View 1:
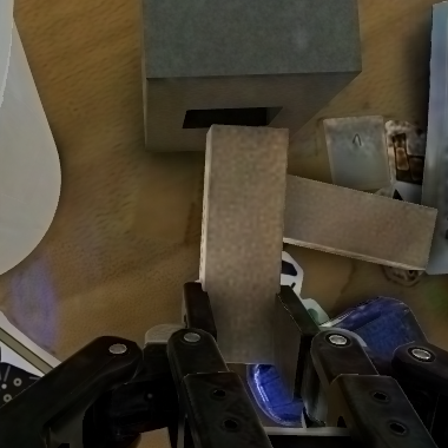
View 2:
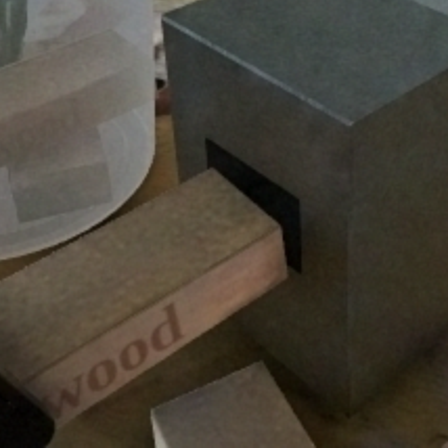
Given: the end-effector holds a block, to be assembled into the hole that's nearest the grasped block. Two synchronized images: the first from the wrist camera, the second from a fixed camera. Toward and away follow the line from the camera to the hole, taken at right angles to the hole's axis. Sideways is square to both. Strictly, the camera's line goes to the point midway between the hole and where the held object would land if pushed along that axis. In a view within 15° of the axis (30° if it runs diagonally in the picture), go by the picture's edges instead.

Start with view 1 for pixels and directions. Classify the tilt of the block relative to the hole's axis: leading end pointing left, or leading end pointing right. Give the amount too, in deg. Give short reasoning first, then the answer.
Leading end at (246, 130)
50 mm back along its center line: (238, 282)
If it were straight, that would be at (255, 283)
The difference has a component of 16.9 px left
At about 3.08 px/mm, that's 16.9 / 3.08 = 5.5 mm
Its rear end leans asin(5.5 / 50) = 6° that way, so its leading end points right
Answer: Right, 6 deg
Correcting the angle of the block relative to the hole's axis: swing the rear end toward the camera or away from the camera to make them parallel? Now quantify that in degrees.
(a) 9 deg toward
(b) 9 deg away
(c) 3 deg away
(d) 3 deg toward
d
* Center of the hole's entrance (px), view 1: (230, 118)
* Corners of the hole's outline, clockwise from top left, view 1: (186, 109), (283, 106), (267, 125), (181, 128)
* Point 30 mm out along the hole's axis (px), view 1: (235, 208)
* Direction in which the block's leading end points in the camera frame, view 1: [0.05, -1.00, -0.04]
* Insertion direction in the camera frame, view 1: [-0.05, -1.00, 0.04]
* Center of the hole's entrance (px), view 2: (252, 204)
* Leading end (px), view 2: (250, 220)
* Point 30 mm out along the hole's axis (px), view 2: (131, 276)
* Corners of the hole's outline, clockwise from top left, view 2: (204, 135), (300, 199), (301, 275), (211, 208)
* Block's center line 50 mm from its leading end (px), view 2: (15, 360)
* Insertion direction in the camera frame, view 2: [0.68, -0.35, 0.64]
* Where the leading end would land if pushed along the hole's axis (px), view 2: (267, 210)
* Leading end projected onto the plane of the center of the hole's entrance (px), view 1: (245, 116)
